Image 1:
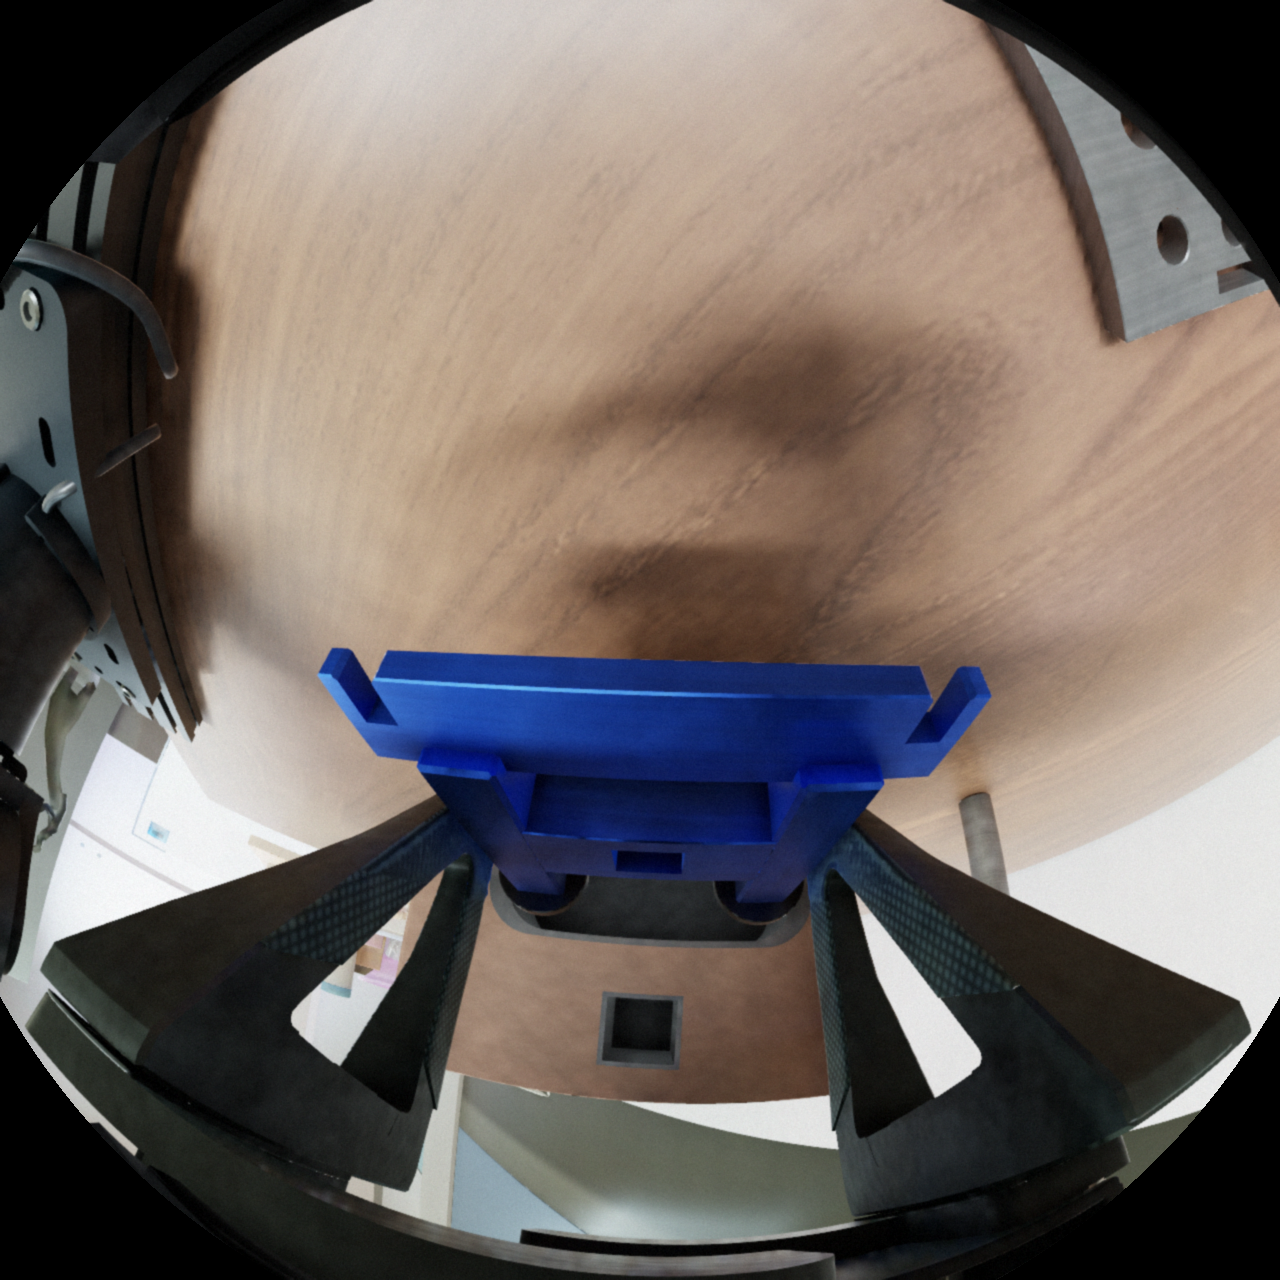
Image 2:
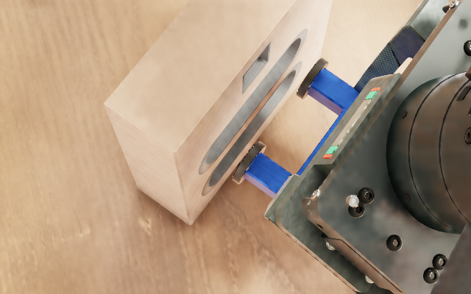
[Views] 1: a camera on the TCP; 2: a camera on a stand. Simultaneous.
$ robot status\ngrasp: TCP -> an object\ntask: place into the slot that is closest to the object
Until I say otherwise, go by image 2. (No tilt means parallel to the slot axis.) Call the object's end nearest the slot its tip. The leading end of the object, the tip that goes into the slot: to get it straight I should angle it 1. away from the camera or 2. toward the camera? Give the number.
1
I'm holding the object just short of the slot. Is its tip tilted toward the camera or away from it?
Toward the camera.
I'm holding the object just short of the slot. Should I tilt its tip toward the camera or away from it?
Away from the camera.
